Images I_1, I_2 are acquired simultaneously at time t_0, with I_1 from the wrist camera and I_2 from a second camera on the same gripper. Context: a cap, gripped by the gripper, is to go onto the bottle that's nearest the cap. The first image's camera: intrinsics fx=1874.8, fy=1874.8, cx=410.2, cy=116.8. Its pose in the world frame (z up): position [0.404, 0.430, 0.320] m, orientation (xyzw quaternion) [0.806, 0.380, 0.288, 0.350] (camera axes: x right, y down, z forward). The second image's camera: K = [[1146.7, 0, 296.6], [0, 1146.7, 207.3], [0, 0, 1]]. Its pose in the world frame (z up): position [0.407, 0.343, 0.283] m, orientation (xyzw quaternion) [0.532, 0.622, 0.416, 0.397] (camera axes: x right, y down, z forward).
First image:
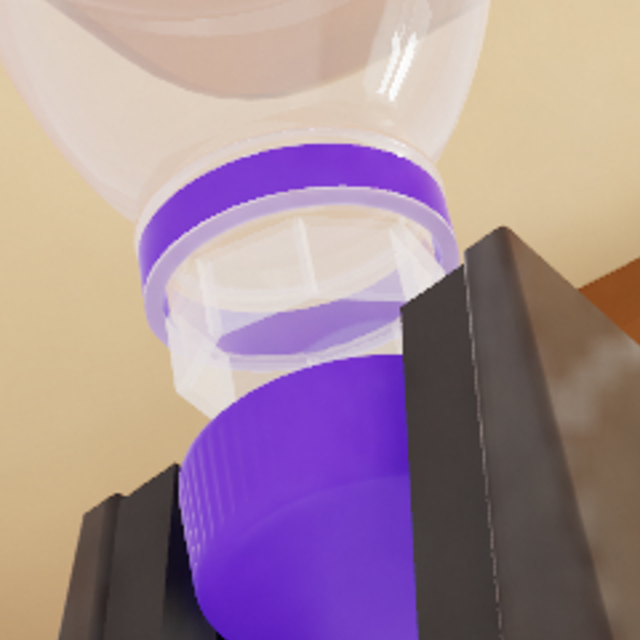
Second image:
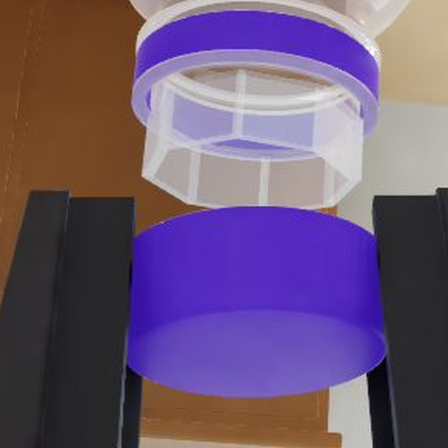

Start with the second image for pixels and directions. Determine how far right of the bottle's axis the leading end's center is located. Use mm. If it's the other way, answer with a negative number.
1
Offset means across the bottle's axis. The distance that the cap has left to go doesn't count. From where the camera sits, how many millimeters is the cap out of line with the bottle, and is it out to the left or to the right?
1 mm, to the right
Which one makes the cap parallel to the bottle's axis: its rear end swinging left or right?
left
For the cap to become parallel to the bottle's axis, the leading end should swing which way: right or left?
right
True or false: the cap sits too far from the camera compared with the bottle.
True
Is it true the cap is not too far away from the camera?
No
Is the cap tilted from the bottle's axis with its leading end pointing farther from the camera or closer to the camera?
farther
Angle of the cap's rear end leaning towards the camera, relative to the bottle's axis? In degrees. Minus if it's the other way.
8
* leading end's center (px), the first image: (356, 466)
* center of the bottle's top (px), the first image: (319, 365)
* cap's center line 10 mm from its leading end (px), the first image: (374, 559)
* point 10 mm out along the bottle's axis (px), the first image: (338, 459)
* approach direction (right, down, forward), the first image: [-0.20, -0.78, 0.59]
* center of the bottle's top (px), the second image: (250, 178)
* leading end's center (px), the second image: (254, 266)
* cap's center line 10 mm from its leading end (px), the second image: (255, 343)
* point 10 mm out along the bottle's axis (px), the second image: (244, 254)
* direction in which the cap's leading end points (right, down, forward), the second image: [-0.03, -0.89, 0.46]
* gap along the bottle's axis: 11 mm
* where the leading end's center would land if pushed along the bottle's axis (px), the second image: (259, 181)
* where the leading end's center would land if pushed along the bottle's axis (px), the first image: (335, 362)
